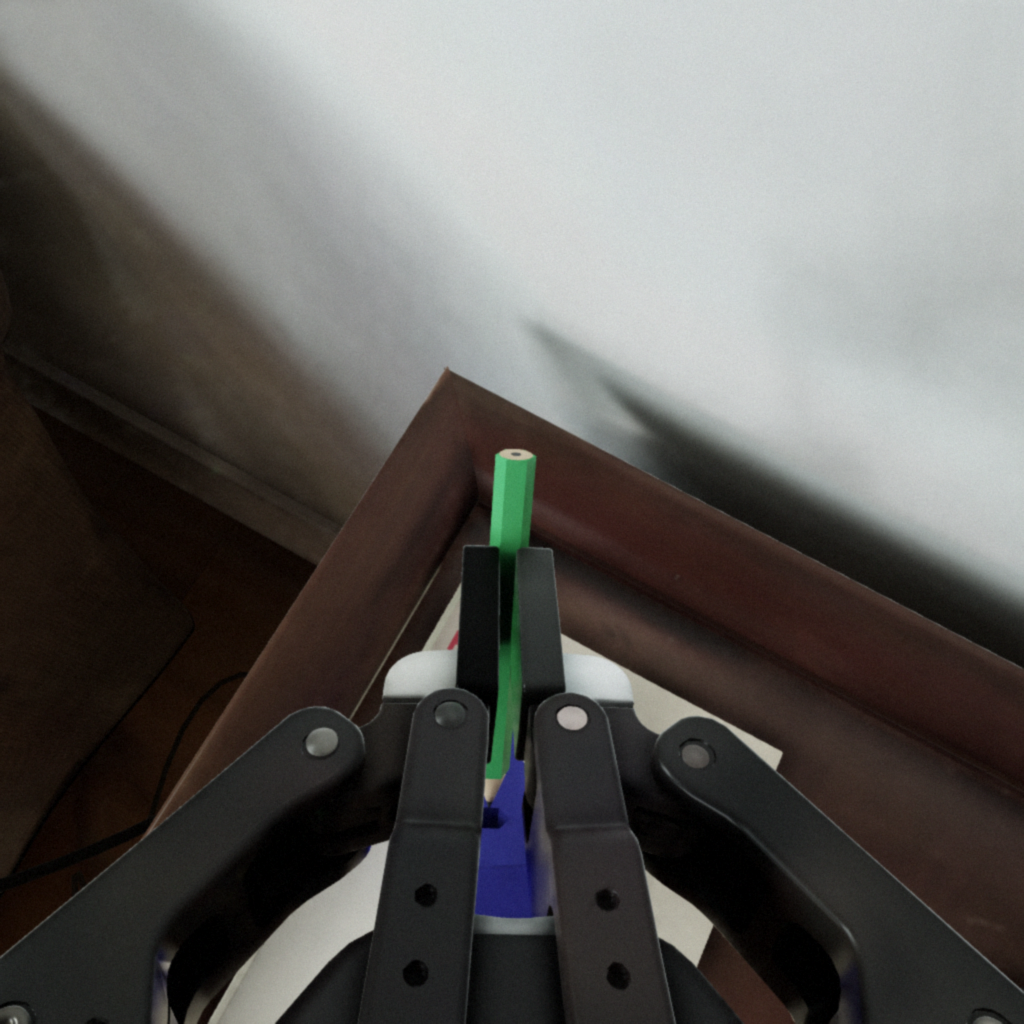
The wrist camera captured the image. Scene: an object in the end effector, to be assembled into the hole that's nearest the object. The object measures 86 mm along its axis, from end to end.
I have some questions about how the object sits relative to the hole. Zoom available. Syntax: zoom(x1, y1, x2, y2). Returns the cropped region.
zoom(420, 700, 580, 860)
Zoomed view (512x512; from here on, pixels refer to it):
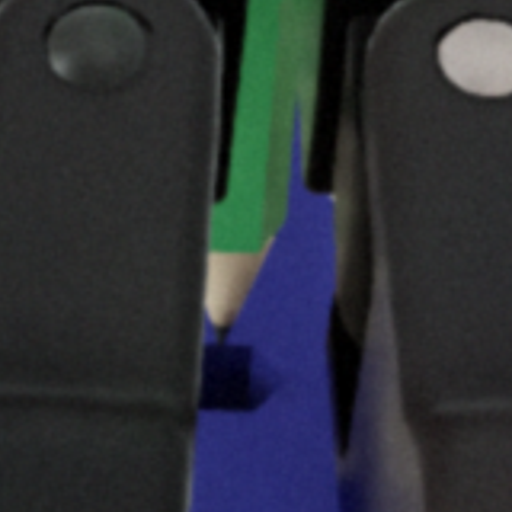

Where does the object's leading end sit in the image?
[220, 345]

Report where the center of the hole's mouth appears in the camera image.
[223, 376]

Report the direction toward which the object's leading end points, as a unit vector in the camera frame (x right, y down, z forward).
[-0.07, 0.92, 0.38]

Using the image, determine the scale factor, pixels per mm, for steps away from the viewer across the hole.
8.4

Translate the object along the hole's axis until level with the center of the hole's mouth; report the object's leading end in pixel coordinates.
[218, 375]

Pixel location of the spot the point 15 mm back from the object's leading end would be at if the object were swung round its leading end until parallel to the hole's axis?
[233, 159]

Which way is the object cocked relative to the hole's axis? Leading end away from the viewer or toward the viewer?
Away

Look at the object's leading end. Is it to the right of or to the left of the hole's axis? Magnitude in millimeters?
0 mm
